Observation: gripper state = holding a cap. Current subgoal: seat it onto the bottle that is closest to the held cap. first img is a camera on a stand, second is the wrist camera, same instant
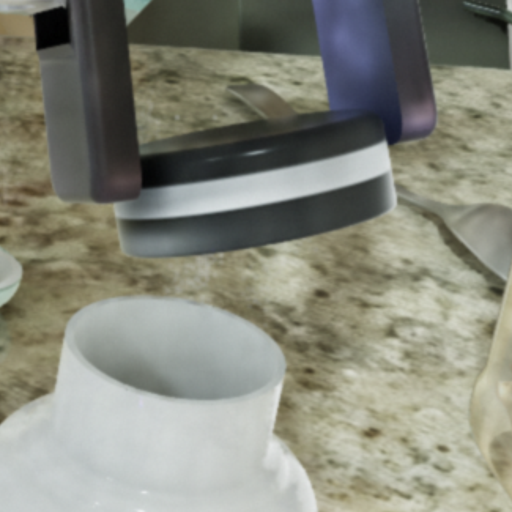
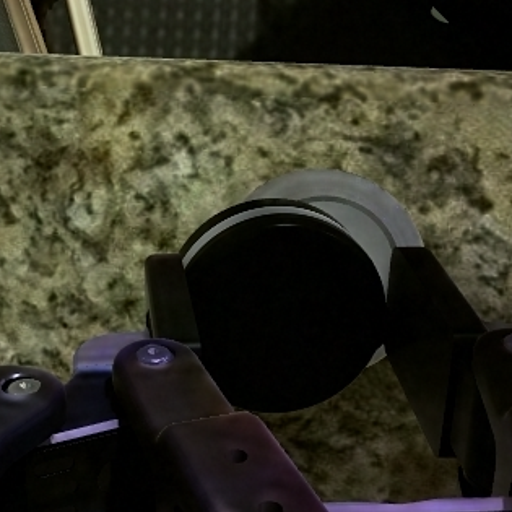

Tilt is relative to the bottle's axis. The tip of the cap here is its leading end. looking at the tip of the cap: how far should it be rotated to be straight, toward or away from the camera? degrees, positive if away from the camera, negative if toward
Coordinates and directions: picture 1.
+16°
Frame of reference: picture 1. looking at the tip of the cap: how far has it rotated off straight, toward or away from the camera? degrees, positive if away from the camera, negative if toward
-16°
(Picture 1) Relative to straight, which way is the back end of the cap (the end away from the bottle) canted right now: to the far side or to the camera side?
Far side
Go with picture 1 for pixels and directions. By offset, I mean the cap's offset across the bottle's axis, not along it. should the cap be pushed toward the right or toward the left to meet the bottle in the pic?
toward the left
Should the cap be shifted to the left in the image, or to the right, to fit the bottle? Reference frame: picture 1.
It should be shifted to the left.
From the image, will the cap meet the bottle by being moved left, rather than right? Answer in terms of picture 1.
Yes
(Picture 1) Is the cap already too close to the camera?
No
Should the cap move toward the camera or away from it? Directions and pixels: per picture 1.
toward
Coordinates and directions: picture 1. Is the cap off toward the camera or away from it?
away
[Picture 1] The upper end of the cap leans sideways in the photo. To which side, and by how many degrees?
Left, 21°
